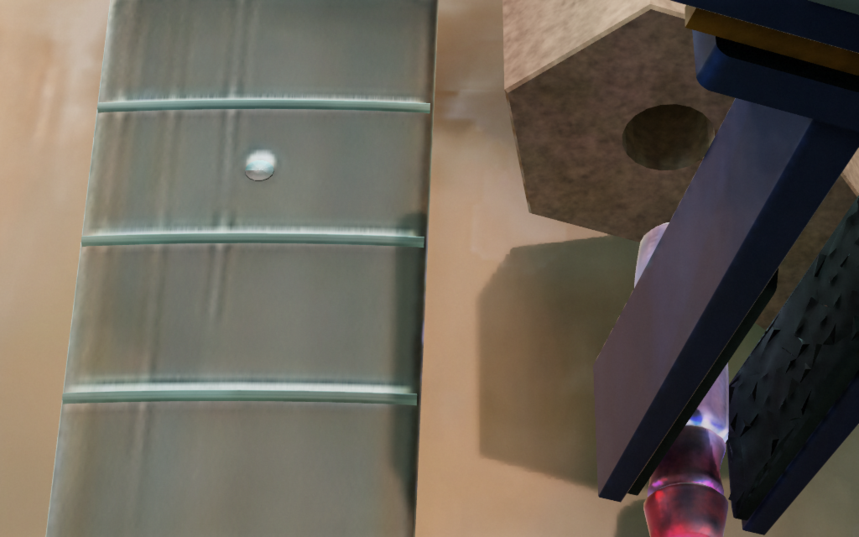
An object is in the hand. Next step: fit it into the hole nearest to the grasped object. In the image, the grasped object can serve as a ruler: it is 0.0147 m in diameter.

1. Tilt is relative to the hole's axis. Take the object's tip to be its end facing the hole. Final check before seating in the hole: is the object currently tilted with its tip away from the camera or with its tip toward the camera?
It is tilted with its tip 8° toward the camera.

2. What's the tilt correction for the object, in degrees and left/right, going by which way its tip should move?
2° left

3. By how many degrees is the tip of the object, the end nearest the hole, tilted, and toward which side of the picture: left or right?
2° to the right

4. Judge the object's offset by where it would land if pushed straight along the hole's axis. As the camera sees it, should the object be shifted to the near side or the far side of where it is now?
the near side
